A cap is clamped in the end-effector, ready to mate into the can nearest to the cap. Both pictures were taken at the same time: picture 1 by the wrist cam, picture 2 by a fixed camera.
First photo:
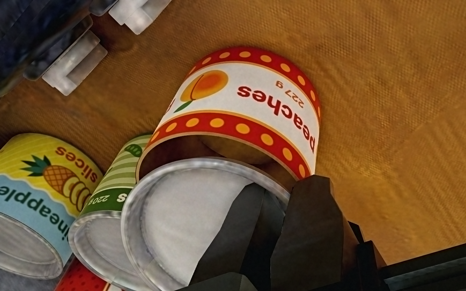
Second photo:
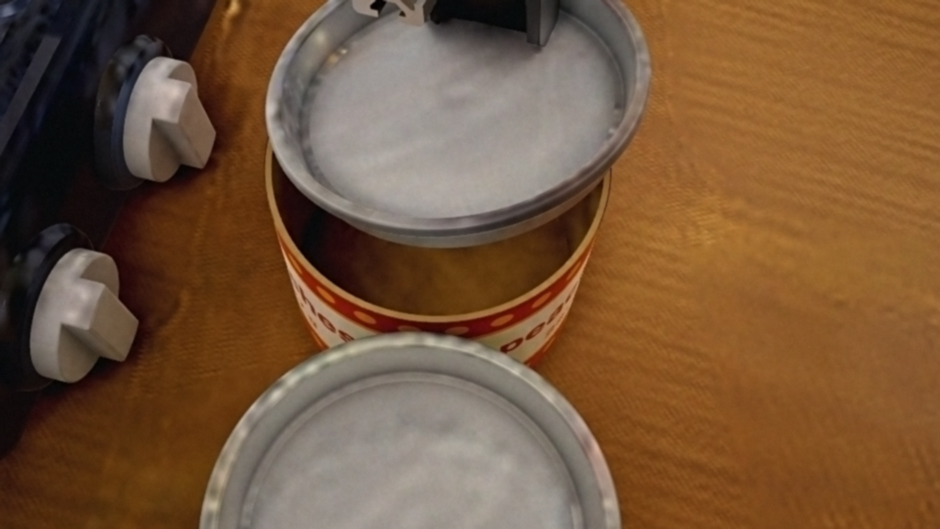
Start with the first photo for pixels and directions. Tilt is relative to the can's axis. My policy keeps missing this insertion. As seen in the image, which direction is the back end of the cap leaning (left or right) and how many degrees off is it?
Left, 3.6 degrees
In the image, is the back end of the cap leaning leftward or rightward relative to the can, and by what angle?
Leftward, 3.6°
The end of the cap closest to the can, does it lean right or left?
It leans right.
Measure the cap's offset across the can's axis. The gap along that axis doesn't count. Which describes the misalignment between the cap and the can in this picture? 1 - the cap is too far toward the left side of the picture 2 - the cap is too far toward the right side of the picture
2
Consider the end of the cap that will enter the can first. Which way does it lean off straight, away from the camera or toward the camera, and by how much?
Away from the camera, 15.8°
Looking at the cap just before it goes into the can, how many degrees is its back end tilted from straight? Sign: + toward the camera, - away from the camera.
+15.8°
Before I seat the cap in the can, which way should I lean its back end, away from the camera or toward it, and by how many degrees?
Away from the camera, by 15.8 degrees.
